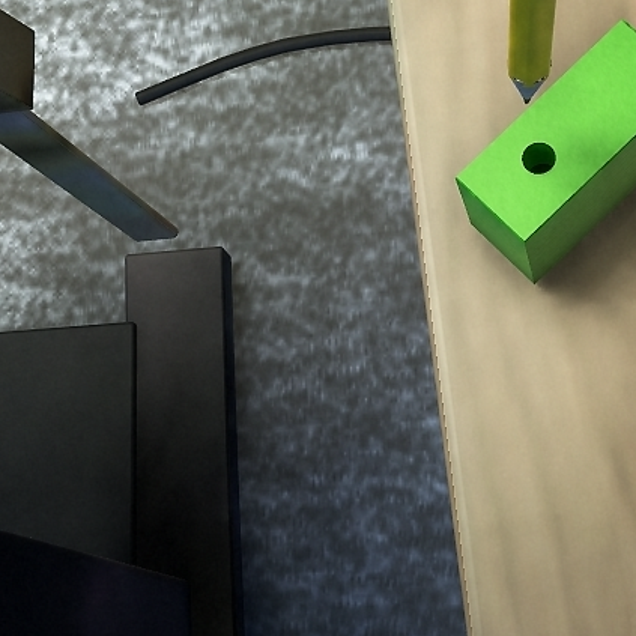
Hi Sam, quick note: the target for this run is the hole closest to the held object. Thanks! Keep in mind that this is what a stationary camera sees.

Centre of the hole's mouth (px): (538, 158)
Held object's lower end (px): (526, 102)
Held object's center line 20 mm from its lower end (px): (529, 57)
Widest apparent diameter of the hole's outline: 34 px
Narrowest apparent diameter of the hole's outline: 31 px
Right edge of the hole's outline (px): (555, 155)
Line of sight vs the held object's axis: 22 degrees
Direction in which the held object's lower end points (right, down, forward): [0.14, 0.30, 0.94]
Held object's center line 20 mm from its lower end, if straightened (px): (518, 59)
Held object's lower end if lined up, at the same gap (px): (534, 132)
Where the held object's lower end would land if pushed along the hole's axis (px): (531, 130)
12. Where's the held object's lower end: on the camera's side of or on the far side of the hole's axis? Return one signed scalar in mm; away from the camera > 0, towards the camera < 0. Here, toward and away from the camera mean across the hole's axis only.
5.8
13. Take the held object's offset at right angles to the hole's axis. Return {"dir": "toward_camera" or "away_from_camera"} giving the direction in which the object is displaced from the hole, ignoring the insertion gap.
{"dir": "away_from_camera"}
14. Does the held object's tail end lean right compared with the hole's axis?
Yes
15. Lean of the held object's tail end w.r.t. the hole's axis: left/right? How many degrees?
5 degrees right
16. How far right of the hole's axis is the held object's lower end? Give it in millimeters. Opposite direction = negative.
-0.4
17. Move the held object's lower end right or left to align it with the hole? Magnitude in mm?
0.4 mm right
